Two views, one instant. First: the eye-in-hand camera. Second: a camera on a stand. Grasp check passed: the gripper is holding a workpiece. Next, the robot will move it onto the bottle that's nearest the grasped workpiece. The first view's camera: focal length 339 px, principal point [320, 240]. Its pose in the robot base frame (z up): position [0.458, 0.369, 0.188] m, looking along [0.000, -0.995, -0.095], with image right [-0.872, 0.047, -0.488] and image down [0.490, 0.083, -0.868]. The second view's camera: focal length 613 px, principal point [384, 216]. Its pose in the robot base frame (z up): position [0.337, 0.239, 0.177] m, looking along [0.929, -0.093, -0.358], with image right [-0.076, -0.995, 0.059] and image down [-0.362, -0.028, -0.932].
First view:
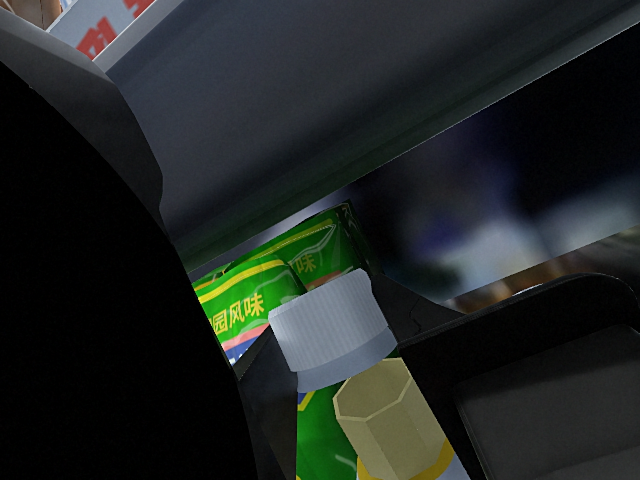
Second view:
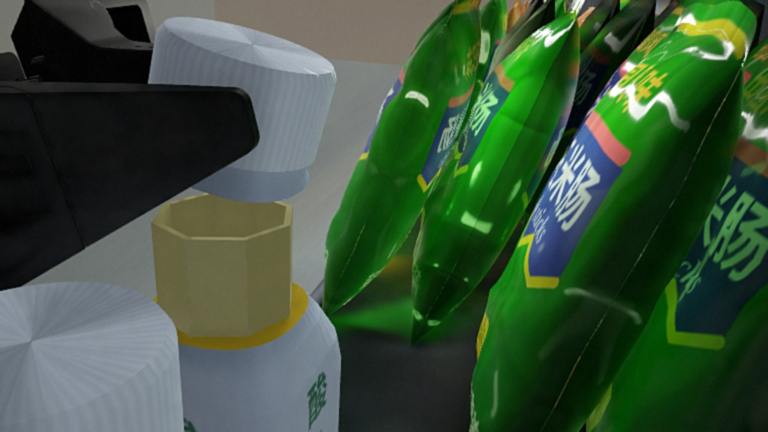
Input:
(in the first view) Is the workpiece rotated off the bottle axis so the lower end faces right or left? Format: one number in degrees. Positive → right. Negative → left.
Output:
-5
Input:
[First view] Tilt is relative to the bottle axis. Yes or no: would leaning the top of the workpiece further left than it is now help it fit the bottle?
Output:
yes
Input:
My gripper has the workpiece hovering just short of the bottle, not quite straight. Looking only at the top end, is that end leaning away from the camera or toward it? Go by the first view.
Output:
Away from the camera.
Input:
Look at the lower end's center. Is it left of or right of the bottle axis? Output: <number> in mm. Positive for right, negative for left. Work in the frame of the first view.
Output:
-3
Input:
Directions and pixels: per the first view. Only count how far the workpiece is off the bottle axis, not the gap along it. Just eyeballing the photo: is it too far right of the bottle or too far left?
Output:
It's too far left.
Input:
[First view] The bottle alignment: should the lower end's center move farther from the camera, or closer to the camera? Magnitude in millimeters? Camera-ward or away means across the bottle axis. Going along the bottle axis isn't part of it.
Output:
0 mm
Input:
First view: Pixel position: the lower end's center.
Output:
[348, 362]
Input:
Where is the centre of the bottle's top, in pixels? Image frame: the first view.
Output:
[372, 386]
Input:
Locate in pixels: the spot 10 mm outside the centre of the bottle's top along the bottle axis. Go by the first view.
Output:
[357, 361]
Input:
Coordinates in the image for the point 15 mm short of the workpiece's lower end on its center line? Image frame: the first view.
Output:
[329, 320]
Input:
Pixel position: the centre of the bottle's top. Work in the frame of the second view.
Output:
[225, 213]
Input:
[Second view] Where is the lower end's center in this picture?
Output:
[226, 161]
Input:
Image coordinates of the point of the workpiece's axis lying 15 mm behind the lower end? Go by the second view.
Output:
[240, 97]
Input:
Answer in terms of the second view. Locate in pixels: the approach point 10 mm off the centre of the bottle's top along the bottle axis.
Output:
[224, 170]
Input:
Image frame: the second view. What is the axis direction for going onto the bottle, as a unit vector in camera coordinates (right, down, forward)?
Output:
[-0.06, 0.93, 0.36]
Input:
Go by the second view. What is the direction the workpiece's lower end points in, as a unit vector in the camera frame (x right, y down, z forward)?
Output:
[-0.30, 0.87, 0.38]
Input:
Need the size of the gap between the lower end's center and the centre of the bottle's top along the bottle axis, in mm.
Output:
11
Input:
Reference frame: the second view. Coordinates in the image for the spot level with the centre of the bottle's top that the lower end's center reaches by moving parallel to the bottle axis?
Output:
[228, 209]
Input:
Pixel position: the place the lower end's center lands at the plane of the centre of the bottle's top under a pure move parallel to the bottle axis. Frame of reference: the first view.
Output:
[364, 390]
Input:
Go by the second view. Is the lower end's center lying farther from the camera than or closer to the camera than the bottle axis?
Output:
farther
